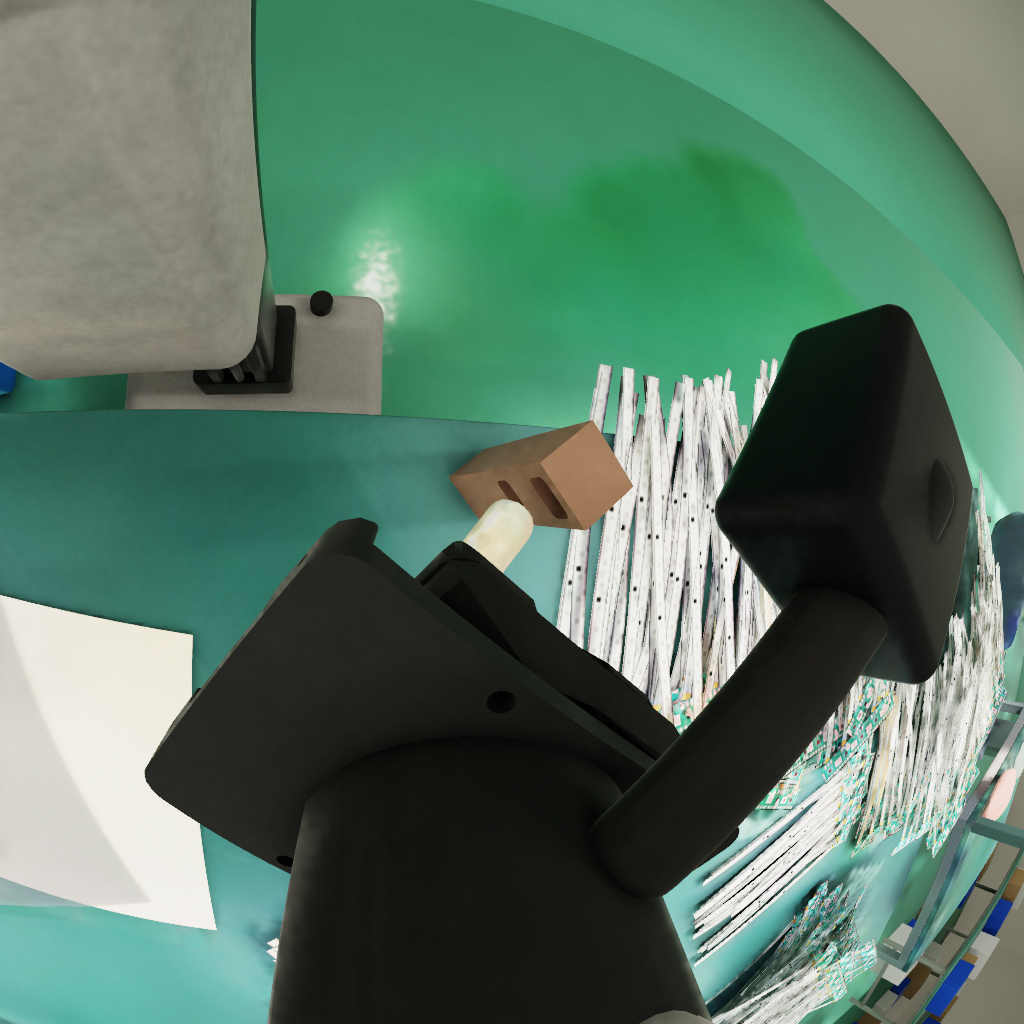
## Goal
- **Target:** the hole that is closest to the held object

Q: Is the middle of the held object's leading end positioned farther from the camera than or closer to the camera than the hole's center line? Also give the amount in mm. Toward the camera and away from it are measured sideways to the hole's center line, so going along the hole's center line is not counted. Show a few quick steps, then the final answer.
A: Leading end at (521, 507), hole at (548, 498)
Gap along the axis ≈ 11.4 mm
Pushed straight in, it lands at (544, 487)
Its miss has a component of 3.8 px closer to the camera
Scale that way ≈ 1.02 px/mm
Offset = 3.8 / 1.02 = 3.7 mm
Answer: closer, 3.7 mm

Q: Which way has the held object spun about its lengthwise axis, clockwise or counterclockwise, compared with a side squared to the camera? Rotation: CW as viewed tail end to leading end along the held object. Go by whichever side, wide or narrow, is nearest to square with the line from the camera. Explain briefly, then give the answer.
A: Across its leading end, its midline runs from (512, 497) to (530, 517)
Square to the camera, that would run from (509, 497) to (533, 517)
So it's rolled about 35° clockwise
Answer: clockwise

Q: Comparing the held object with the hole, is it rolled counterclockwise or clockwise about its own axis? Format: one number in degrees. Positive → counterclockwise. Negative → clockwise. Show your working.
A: Across its leading end, its midline runs from (512, 497) to (530, 517)
Matched to the hole, that would run from (510, 497) to (532, 517)
So it's rolled about 15° clockwise
Answer: -15

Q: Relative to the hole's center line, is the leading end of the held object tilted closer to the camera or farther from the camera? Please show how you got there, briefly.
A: If it were straight, the held object would be seen about 72° from end-on
It's seen about 75° from end-on
Its tail end leans 75 - 72 = 3° farther from the camera, so its leading end points closer to the camera
Answer: closer
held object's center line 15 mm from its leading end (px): (495, 540)
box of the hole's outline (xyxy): [527, 476, 570, 519]
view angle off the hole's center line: 69°
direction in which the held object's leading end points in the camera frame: [0.60, -0.76, 0.24]
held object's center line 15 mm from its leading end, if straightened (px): (489, 534)
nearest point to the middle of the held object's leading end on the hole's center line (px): (526, 517)
